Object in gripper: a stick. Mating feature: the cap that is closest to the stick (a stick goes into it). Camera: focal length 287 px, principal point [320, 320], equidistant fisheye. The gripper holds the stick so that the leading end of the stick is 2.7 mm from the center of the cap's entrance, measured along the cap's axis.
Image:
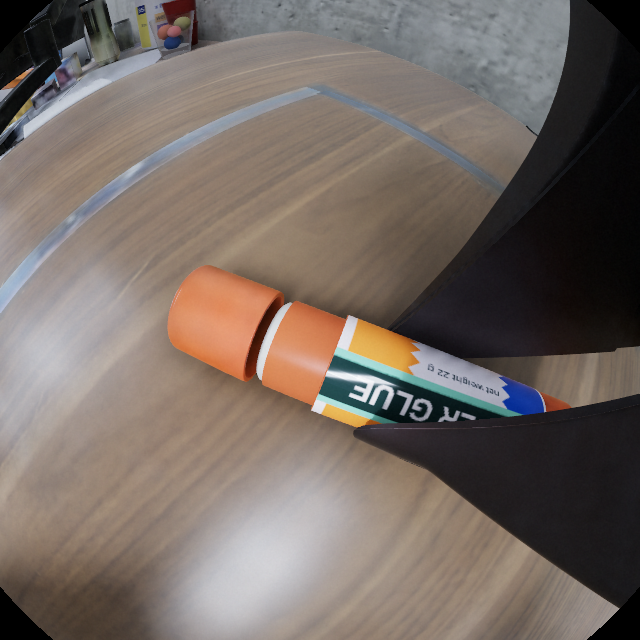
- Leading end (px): [273, 340]
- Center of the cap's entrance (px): [265, 337]
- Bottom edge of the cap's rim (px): [248, 378]
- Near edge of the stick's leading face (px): [263, 336]
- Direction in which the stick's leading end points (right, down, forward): [-0.93, -0.36, 0.08]
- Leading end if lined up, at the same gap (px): [273, 341]
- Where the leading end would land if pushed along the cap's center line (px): [264, 336]

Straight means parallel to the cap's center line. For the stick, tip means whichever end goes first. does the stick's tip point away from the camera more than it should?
yes

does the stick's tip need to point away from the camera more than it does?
no
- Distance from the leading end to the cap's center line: 2 mm
